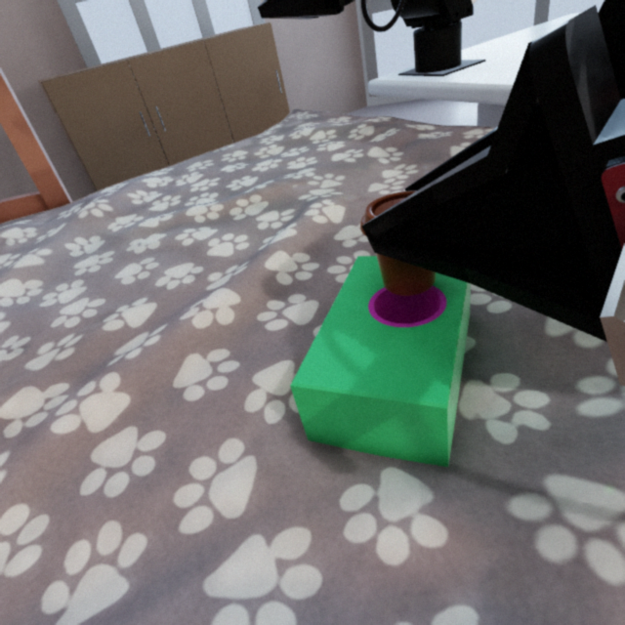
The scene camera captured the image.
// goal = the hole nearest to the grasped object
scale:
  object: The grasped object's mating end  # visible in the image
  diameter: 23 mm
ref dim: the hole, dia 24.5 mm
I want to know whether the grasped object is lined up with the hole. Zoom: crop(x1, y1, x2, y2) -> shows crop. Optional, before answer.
crop(310, 200, 460, 350)
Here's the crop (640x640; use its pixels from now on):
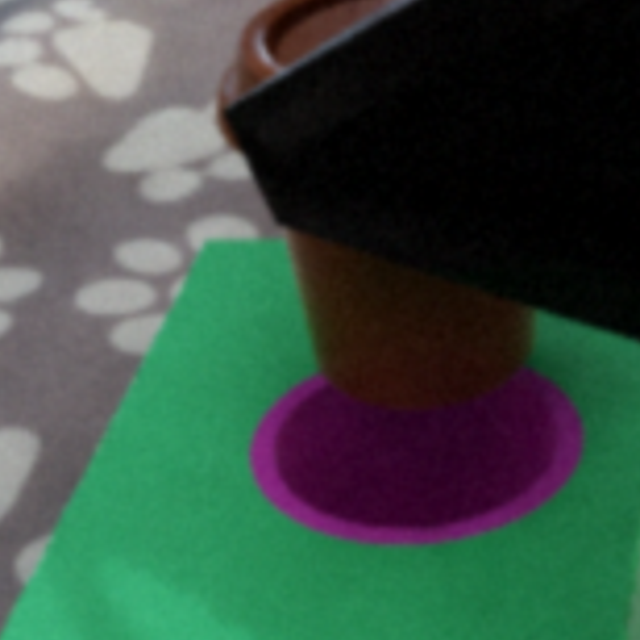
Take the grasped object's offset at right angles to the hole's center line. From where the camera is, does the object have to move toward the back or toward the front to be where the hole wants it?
front
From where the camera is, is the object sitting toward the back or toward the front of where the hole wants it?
back
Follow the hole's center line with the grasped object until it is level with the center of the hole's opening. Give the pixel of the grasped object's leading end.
[426, 374]
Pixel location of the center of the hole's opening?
[413, 440]
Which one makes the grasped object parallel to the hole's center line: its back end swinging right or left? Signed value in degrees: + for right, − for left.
+1
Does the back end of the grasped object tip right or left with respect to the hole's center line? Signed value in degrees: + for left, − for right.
+1
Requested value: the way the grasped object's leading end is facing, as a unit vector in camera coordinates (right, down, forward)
[0.21, 0.80, 0.56]
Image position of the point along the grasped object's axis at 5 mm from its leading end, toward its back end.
[420, 308]
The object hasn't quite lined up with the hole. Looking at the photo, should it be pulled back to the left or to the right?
It should be pulled back to the left.
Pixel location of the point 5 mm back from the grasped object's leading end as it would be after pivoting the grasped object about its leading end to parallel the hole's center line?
[421, 309]
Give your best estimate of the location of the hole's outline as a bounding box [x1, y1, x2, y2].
[273, 360, 557, 528]
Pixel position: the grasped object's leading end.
[424, 355]
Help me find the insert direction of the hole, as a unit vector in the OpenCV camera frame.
[0.19, 0.79, 0.58]
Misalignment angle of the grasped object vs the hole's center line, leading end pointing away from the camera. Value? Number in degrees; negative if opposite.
-2
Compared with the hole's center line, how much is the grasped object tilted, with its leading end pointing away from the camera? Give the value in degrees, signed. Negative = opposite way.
-2
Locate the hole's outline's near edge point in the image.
[419, 528]
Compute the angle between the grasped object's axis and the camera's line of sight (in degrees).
58°
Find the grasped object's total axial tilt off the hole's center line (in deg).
2°
